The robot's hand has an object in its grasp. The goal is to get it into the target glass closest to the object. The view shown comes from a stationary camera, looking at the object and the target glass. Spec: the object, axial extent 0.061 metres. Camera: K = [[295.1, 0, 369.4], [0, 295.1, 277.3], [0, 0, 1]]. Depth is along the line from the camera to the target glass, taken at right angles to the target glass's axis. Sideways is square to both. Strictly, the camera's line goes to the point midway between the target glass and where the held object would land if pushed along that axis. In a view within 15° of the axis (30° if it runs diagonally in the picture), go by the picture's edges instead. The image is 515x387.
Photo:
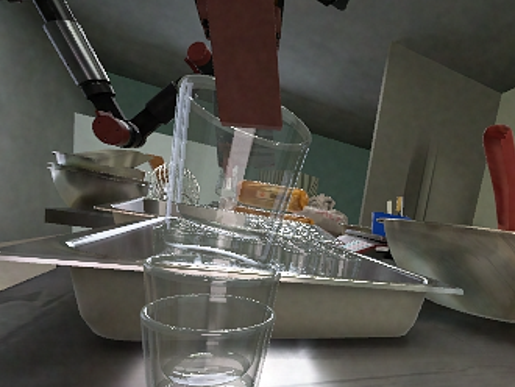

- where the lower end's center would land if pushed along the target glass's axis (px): (217, 264)
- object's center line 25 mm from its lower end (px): (231, 197)
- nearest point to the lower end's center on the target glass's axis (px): (219, 255)
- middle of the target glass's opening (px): (218, 265)
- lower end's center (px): (218, 255)
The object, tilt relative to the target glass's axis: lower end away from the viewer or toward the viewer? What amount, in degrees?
toward, 4 deg
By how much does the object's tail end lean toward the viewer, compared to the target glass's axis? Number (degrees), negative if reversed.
-4
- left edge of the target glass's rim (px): (150, 259)
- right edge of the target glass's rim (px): (276, 270)
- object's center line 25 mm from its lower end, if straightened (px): (224, 195)
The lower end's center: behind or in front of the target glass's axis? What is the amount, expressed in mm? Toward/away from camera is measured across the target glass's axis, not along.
Can't tell exactly from this view: probably between 8.0 mm in front and 8.0 mm behind. A closer look or another angle would help.
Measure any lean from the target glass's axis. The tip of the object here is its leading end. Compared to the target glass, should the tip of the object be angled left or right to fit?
Right.
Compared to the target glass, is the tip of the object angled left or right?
Left.
